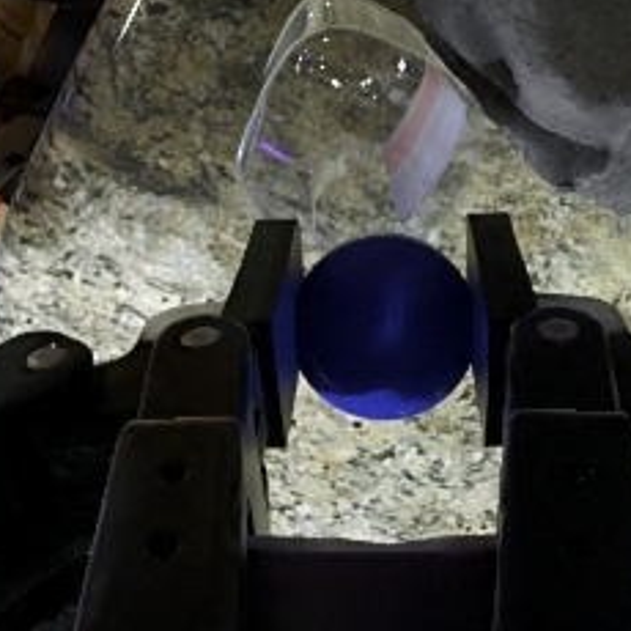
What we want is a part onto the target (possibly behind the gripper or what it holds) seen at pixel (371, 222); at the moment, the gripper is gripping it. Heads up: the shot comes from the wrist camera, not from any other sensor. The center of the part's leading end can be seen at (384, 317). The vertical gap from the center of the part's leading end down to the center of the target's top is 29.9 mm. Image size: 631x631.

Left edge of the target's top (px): (312, 231)
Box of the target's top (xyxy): [312, 166, 430, 275]
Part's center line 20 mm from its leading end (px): (384, 333)
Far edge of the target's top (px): (379, 275)
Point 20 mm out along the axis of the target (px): (377, 263)
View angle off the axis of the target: 22.9°
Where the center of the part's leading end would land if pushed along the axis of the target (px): (373, 249)
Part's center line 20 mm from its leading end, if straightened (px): (393, 378)

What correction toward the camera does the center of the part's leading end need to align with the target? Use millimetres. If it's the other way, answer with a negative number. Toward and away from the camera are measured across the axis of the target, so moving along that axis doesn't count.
+6.2

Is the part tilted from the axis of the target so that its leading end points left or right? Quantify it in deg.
Right, 1.0°

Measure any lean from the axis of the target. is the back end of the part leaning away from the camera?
no
